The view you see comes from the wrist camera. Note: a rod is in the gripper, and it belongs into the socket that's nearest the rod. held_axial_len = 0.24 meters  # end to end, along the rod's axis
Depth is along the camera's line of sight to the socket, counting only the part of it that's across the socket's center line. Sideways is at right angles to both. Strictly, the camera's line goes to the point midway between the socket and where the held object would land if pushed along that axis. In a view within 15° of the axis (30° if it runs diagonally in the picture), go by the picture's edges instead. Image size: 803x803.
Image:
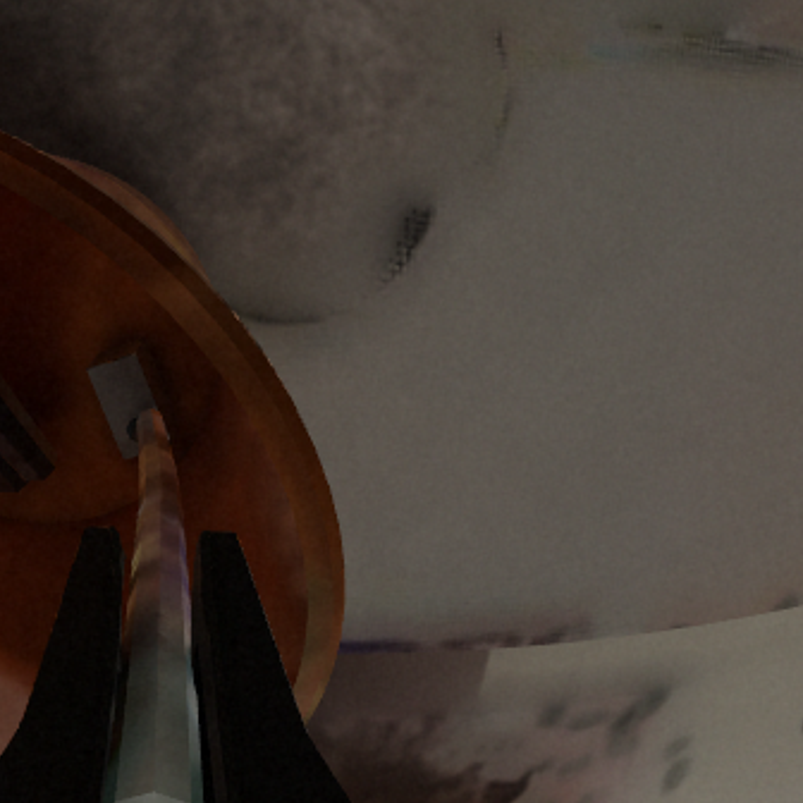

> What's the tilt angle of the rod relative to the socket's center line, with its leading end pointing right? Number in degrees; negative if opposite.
-4
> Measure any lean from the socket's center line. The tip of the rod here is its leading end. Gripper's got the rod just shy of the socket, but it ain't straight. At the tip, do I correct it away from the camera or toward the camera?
Toward
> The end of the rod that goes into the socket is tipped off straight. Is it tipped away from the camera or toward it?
away
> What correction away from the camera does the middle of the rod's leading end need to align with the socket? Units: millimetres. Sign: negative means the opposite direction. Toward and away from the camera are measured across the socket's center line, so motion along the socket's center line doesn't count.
6
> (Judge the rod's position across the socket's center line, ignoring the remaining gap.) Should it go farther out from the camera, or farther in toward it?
Farther out from the camera, 6 mm.
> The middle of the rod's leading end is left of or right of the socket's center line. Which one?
Right
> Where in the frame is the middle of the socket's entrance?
[141, 430]
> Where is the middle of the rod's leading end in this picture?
[150, 421]
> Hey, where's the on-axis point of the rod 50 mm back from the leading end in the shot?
[150, 449]
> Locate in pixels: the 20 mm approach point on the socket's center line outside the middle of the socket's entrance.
[133, 448]
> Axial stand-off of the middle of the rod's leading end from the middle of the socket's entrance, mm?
Unclear from this far: probably 0 to 30 mm. A closer look would settle it.
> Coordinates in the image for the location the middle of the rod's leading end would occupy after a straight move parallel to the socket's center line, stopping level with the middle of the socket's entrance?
[151, 418]
